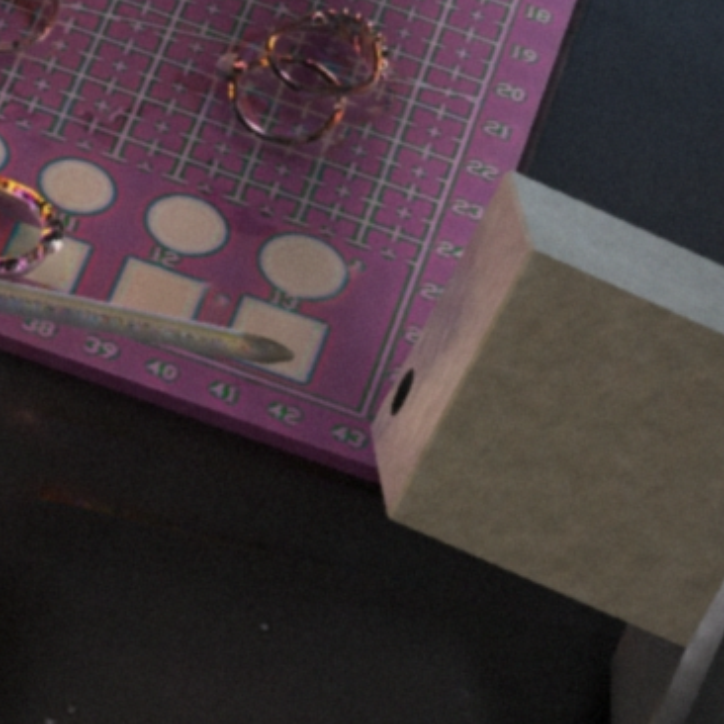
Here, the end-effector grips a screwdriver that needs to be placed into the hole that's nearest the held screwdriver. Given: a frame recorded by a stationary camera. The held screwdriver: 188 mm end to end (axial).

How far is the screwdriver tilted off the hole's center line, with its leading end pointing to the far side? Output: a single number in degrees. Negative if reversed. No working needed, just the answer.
-15
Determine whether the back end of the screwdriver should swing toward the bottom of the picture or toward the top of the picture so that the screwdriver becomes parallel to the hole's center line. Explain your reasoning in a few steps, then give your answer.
Leading end at (294, 356)
30 mm back along its center line: (85, 310)
If it were straight, that would be at (100, 271)
The difference has a component of 42.7 px toward the bottom of the picture
At about 7.19 px/mm, that's 42.7 / 7.19 = 5.9 mm
Its back end leans asin(5.9 / 30) = 11° that way, so its leading end points toward the top of the picture
Answer: Up
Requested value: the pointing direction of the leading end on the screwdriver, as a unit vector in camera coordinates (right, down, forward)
[0.97, 0.22, -0.07]
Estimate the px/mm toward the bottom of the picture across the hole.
7.1
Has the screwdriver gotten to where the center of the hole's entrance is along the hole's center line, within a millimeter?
No
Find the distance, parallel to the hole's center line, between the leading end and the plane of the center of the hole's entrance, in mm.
16.2 mm
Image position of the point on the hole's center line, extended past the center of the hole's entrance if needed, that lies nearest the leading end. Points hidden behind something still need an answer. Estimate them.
(299, 346)
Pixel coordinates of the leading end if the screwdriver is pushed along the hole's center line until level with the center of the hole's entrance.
(398, 402)
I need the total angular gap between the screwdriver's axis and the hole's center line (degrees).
18 degrees
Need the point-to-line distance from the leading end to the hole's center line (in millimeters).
1.6 mm
